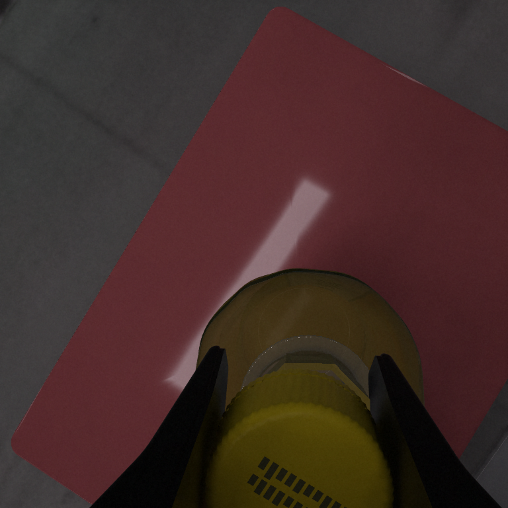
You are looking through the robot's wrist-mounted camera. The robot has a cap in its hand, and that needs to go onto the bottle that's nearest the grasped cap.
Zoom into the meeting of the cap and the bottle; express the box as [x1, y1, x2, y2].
[180, 228, 460, 508]
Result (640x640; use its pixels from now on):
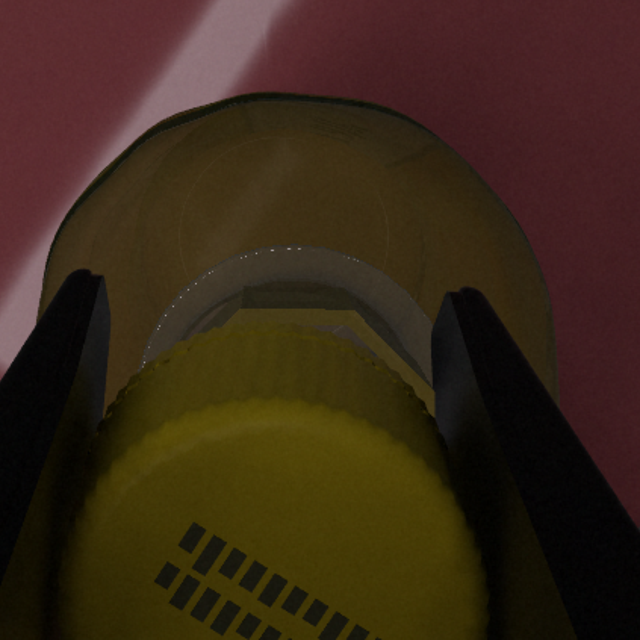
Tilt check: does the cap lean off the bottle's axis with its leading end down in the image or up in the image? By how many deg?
Up, 8°
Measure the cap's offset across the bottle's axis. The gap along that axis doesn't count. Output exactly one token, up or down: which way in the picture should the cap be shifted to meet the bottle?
up
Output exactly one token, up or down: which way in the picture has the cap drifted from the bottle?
down
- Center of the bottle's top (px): (297, 446)
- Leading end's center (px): (267, 501)
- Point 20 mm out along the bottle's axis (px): (301, 509)
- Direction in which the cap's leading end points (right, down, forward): [0.06, -0.10, 0.99]
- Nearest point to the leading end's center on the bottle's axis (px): (298, 464)
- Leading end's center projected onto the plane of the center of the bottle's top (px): (268, 481)
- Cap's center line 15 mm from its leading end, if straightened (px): (267, 558)
